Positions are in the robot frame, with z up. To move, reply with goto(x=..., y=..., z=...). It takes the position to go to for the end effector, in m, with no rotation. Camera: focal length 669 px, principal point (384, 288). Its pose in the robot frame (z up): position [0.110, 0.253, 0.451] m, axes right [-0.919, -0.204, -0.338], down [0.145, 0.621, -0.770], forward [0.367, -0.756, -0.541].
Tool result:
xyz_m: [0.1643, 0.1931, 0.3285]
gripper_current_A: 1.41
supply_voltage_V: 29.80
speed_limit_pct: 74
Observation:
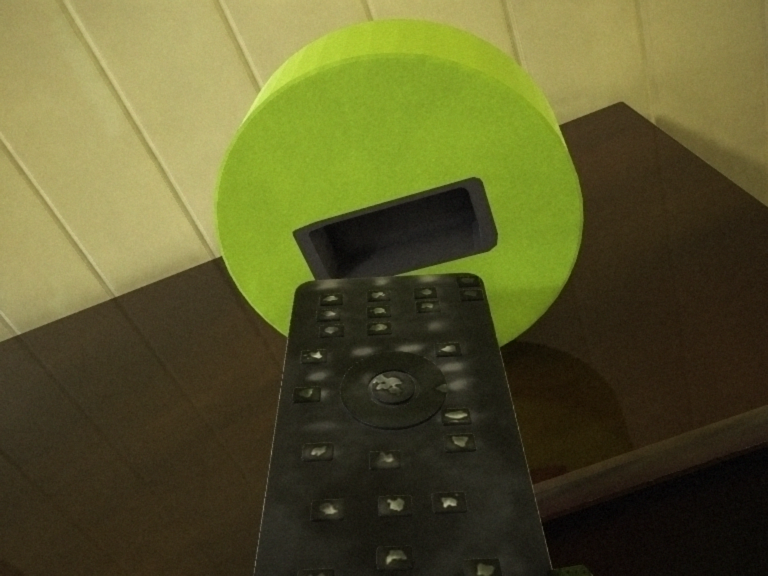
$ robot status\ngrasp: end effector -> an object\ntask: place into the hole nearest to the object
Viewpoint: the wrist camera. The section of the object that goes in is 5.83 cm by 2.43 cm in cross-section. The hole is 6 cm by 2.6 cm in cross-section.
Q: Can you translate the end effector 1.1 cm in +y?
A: goto(x=0.1643, y=0.2041, z=0.3285)
